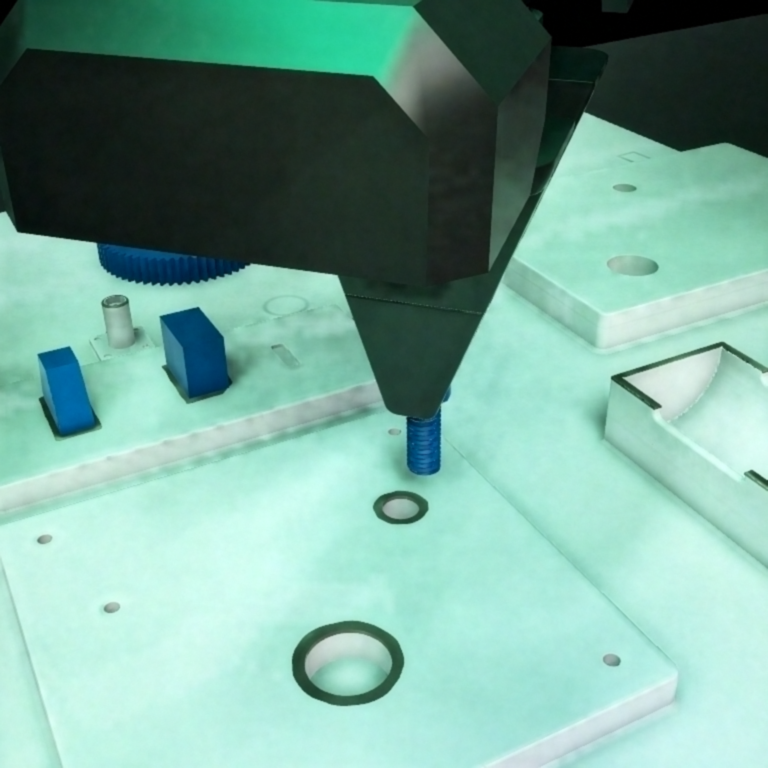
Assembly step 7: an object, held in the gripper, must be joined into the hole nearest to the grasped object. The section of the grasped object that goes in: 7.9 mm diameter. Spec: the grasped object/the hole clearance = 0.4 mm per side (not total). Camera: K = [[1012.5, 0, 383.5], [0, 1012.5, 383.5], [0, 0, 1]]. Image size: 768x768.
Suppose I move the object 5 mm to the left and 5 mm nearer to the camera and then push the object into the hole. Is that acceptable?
Yes. It's already straight, so go ahead.
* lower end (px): (423, 466)
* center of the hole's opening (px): (400, 507)
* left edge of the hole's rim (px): (381, 507)
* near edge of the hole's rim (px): (400, 519)
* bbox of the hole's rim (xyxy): [382, 495, 419, 519]
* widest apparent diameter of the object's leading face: 34 px
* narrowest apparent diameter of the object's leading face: 19 px
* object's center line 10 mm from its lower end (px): (423, 430)
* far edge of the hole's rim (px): (400, 495)
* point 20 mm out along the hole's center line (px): (400, 437)
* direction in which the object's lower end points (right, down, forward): [0.02, 0.86, 0.51]
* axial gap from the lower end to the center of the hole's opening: 8 mm
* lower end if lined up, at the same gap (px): (400, 479)
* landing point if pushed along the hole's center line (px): (423, 493)
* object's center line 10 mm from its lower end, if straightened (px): (423, 431)
